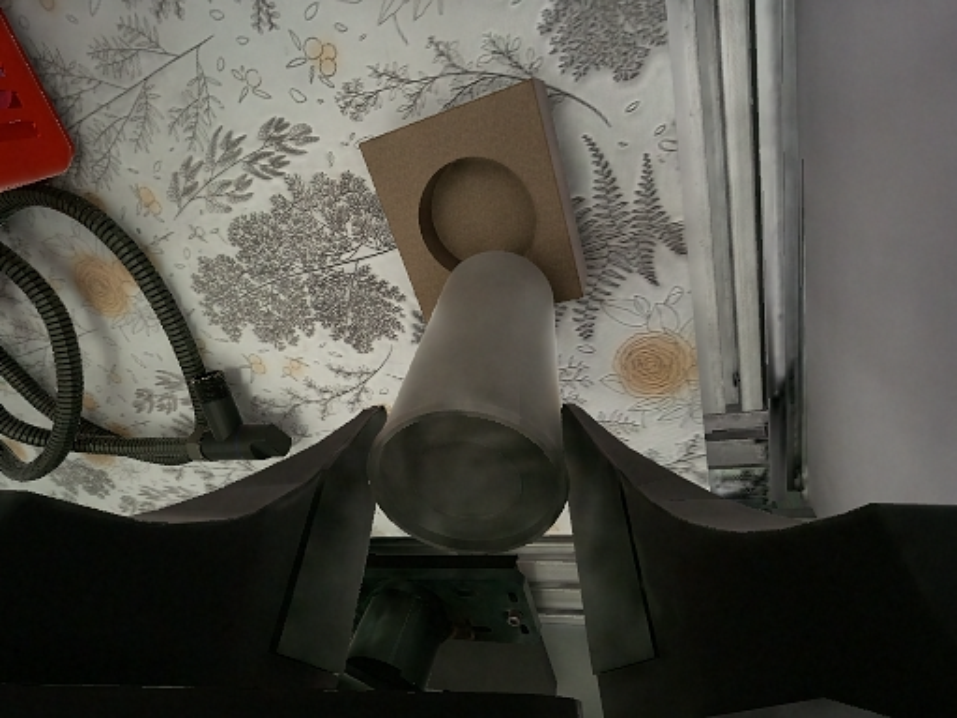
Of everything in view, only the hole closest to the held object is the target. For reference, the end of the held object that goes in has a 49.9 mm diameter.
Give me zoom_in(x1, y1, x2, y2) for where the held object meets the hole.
zoom_in(160, 60, 710, 610)
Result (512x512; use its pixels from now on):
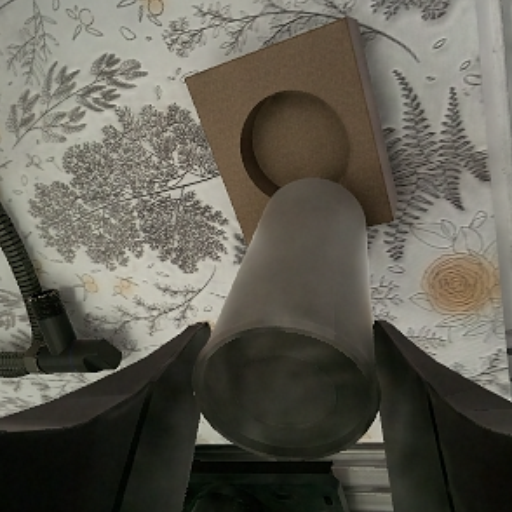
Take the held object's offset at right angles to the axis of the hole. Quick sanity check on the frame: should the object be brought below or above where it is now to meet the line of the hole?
Above
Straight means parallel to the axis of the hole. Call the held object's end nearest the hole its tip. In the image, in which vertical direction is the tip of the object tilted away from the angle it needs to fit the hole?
Up
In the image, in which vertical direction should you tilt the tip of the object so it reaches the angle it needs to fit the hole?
Down
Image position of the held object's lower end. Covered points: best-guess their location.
(313, 226)
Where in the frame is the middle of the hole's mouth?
(293, 151)
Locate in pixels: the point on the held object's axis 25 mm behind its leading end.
(309, 250)
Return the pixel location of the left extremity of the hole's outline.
(240, 148)
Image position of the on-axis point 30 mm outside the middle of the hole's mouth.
(275, 167)
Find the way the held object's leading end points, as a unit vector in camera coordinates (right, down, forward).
[0.10, -0.51, 0.85]
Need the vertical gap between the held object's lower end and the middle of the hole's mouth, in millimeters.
7
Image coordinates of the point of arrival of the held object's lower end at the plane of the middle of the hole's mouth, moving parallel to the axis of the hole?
(316, 221)
